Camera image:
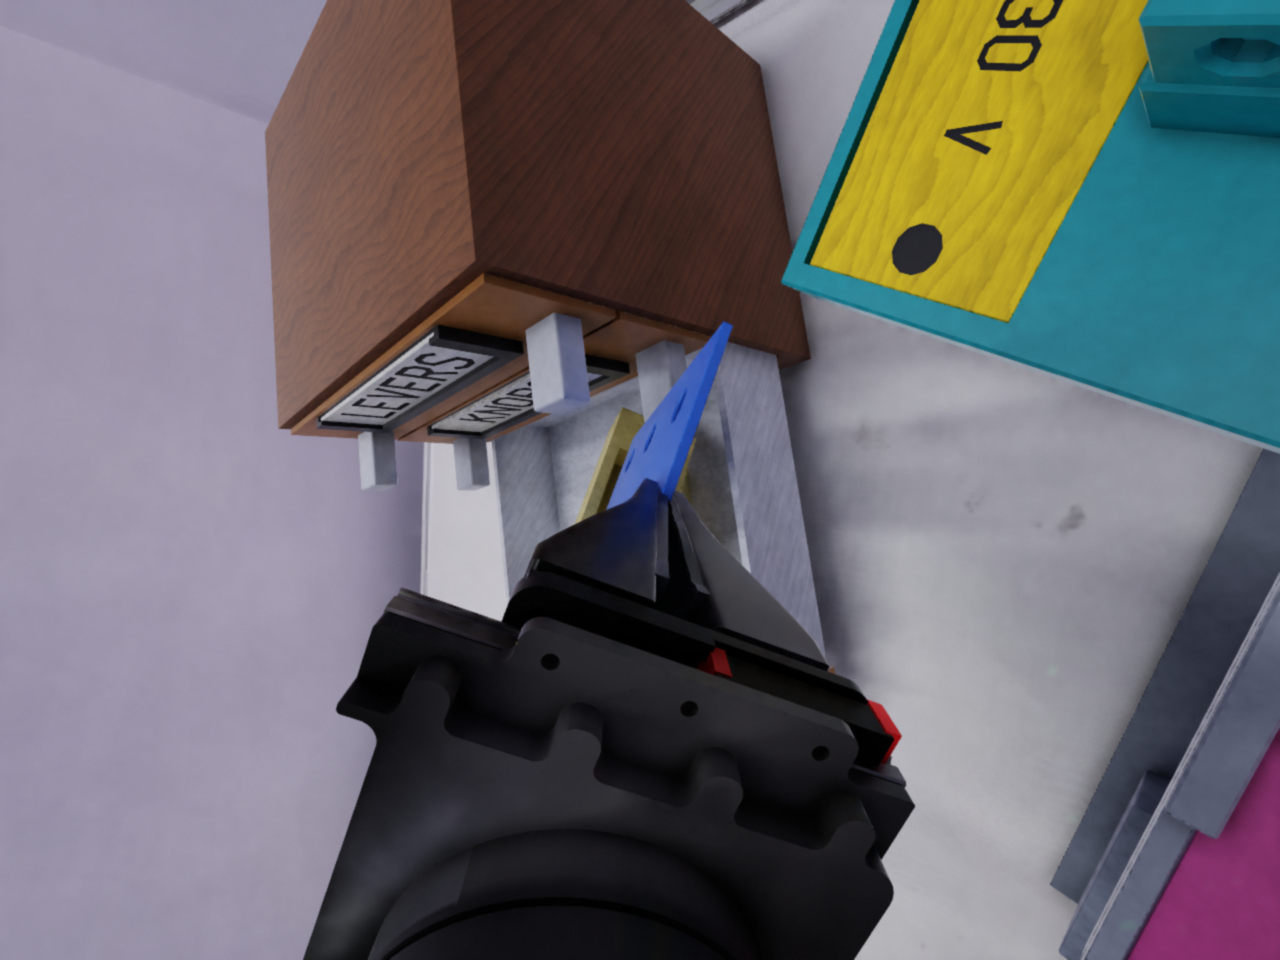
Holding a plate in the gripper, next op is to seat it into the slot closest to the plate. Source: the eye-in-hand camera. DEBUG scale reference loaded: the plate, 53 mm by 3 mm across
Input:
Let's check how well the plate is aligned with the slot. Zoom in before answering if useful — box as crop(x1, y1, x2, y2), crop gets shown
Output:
crop(380, 170, 840, 630)
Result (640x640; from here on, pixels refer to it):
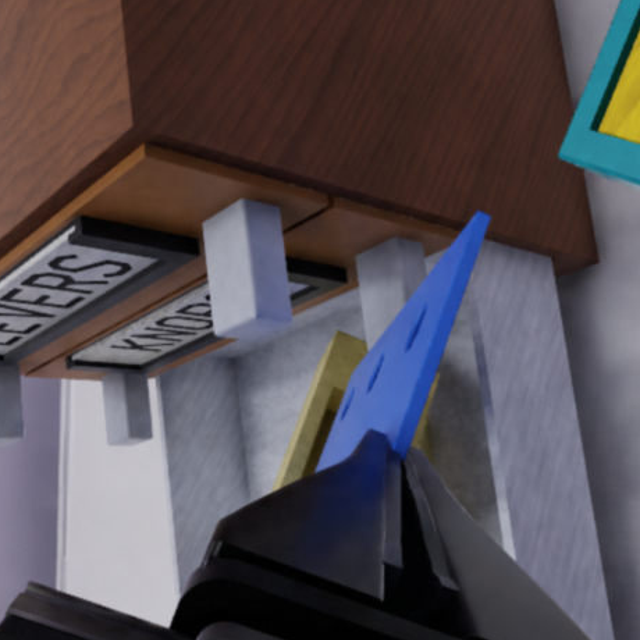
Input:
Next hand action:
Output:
Swing the plate's back end 5° right and 12° up in the image, pivoting on its leading end. Move the plate 3.7 mm down in the image. Then guide it straight in.
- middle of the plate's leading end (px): (330, 442)
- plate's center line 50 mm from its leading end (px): (356, 416)
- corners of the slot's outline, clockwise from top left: (333, 386), (355, 395), (306, 539), (282, 529)
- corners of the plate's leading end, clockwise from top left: (352, 372), (360, 375), (308, 514), (299, 511)
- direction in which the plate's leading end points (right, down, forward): [-0.19, 0.16, 0.97]
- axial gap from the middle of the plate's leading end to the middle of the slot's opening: 8.3 mm
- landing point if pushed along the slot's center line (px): (324, 450)
